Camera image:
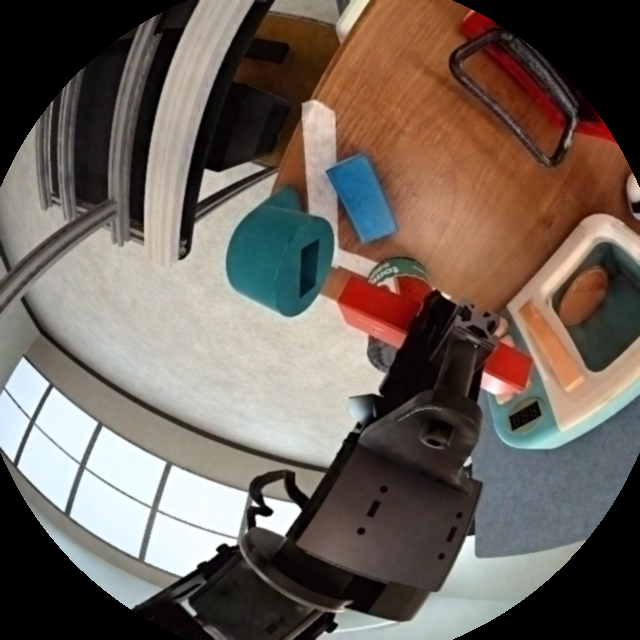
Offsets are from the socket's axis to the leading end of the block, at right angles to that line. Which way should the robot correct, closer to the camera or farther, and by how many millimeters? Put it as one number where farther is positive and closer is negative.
+6.4 mm

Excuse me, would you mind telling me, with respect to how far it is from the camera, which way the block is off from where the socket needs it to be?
Too near the camera

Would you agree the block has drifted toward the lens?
Yes

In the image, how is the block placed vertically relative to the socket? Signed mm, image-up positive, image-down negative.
-7.9 mm

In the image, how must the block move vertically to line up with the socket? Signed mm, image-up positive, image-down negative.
+7.9 mm

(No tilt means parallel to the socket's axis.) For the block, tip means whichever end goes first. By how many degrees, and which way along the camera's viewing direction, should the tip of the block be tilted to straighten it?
2° toward the camera

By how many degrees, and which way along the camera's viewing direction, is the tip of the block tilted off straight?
2° away from the camera

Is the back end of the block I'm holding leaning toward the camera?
Yes.
